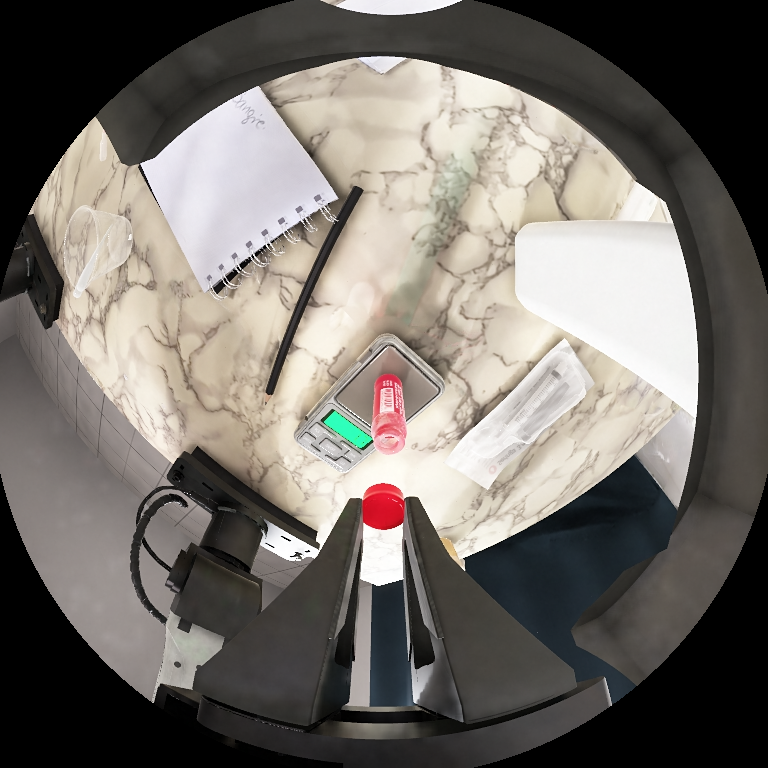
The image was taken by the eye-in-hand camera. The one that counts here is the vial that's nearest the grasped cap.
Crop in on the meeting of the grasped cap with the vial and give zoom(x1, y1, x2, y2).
zoom(320, 400, 450, 530)
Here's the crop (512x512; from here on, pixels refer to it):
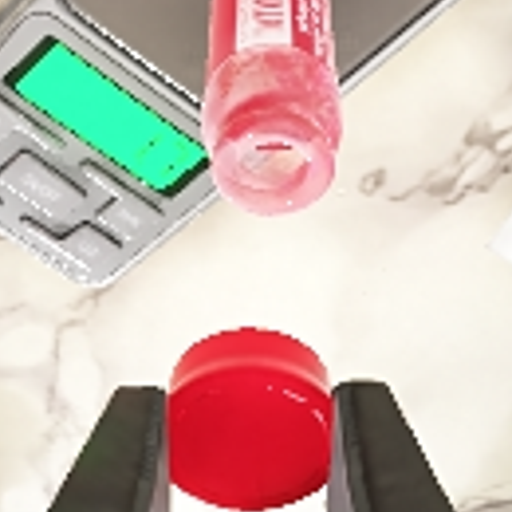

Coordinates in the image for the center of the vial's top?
(273,174)

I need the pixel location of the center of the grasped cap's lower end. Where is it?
(249,389)

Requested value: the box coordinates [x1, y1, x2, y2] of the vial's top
[211, 126, 335, 219]

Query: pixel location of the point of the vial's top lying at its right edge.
(336,173)

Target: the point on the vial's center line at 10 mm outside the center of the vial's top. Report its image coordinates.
(274,228)

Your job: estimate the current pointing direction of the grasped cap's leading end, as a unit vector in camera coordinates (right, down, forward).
[0.00, -0.24, 0.97]

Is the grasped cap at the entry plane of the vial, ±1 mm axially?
No

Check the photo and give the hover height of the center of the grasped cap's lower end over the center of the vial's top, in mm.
35 mm

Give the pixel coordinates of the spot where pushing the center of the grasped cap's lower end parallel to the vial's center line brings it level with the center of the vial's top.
(251,164)

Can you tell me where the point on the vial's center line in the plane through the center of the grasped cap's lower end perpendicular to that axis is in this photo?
(277,398)

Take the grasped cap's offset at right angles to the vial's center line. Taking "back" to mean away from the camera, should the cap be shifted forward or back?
back

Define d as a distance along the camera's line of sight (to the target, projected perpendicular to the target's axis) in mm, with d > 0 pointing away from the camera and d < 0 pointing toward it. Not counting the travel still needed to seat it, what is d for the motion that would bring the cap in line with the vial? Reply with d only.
2

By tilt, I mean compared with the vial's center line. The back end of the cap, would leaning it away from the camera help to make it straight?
Yes

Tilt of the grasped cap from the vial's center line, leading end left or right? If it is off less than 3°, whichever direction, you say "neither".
neither

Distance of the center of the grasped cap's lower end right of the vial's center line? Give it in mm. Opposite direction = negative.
-3

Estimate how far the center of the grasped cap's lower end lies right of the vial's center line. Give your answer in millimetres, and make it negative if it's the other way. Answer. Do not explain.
-3
